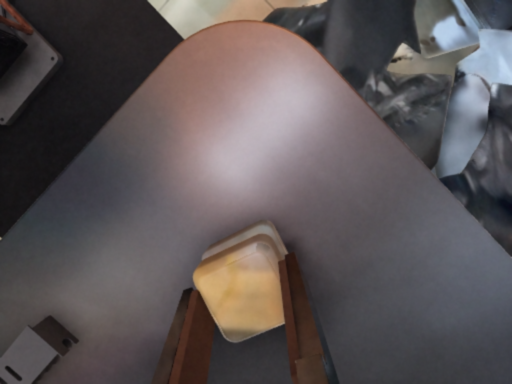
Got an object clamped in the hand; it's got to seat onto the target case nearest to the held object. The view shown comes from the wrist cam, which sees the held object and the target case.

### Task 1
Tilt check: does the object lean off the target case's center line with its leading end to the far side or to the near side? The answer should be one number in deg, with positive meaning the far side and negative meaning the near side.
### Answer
-2
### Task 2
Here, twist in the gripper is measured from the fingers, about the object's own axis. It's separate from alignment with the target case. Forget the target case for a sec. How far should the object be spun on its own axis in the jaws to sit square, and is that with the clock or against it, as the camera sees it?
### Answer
5 degrees with the clock
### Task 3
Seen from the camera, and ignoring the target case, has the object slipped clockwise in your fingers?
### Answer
No
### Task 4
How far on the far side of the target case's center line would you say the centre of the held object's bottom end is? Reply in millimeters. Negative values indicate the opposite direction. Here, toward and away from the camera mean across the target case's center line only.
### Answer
1.7
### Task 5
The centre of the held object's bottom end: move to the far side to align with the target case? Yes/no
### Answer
no
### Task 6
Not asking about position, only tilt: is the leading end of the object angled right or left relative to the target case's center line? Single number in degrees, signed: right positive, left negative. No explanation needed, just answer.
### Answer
1
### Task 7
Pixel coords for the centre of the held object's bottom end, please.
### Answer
(250, 282)
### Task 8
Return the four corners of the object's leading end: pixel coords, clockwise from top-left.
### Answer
(194, 262), (268, 228), (306, 301), (233, 332)
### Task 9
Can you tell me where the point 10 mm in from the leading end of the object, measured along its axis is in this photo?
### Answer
(246, 293)
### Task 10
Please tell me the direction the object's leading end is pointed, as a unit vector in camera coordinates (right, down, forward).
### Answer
[0.10, -0.16, 0.98]
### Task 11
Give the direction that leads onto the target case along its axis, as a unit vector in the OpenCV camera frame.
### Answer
[0.08, -0.13, 0.99]
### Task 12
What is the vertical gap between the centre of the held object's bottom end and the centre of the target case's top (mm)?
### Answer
0.9 mm
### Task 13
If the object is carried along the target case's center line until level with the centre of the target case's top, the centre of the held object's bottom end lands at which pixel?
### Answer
(250, 281)
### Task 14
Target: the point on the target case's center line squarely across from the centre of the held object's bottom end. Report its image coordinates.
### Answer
(249, 277)
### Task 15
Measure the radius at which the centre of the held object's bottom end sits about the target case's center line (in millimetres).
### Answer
1.8 mm
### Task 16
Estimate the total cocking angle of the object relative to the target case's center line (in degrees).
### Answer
2°
